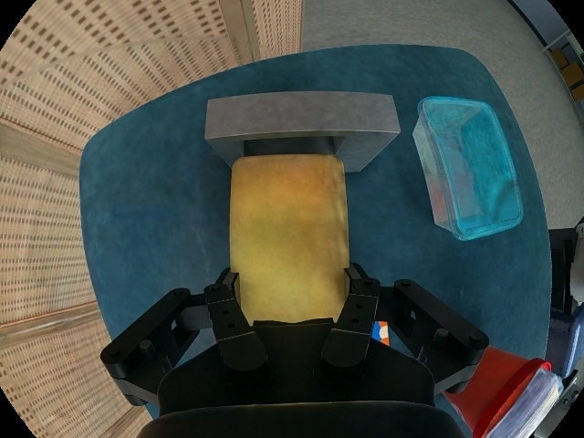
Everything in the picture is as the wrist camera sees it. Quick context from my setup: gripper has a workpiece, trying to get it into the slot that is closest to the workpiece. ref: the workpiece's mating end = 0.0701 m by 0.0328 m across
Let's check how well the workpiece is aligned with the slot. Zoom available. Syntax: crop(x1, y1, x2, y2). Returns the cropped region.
crop(150, 70, 450, 370)
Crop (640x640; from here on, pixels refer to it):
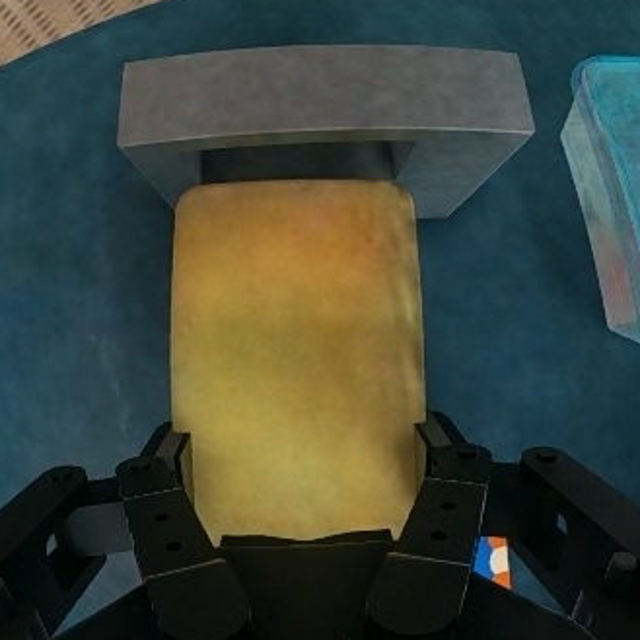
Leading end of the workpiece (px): (292, 199)
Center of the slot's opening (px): (297, 165)
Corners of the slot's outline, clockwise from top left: (176, 152), (417, 141), (396, 179), (198, 189)
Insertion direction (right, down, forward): [-0.05, -1.00, 0.07]
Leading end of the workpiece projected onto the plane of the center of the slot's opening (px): (290, 165)
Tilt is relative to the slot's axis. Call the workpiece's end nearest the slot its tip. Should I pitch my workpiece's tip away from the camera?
No.
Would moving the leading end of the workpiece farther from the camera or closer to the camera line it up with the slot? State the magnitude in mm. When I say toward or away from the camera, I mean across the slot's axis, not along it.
Closer, 0.2 mm
